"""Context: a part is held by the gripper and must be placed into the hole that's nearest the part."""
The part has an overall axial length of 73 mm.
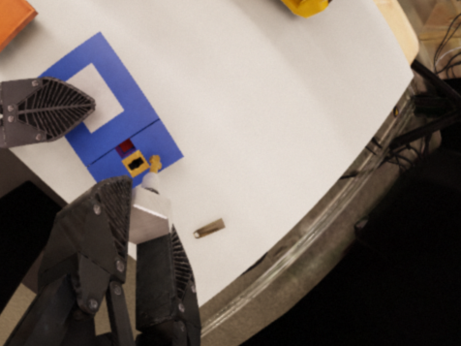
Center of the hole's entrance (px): [135, 163]
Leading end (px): [157, 156]
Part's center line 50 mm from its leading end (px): [146, 201]

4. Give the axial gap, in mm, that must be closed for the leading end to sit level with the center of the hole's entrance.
Hard to tell from nearly end-on: roughly 11 to 34 mm. A side view would help.
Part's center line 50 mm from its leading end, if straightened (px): [160, 169]
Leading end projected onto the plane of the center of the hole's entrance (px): [156, 153]

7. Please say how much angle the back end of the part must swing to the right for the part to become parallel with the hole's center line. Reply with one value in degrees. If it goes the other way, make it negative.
+10.0

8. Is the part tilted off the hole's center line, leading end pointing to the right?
Yes

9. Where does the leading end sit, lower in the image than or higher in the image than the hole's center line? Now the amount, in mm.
Higher, 9 mm

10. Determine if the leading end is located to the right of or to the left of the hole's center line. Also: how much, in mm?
Right, 17 mm

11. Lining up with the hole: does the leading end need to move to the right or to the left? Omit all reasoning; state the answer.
Left

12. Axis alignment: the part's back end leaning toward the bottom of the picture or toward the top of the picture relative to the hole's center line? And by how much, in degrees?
Down, 26.9 degrees

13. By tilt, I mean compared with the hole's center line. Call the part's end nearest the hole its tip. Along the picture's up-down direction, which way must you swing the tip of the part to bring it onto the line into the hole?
Downward
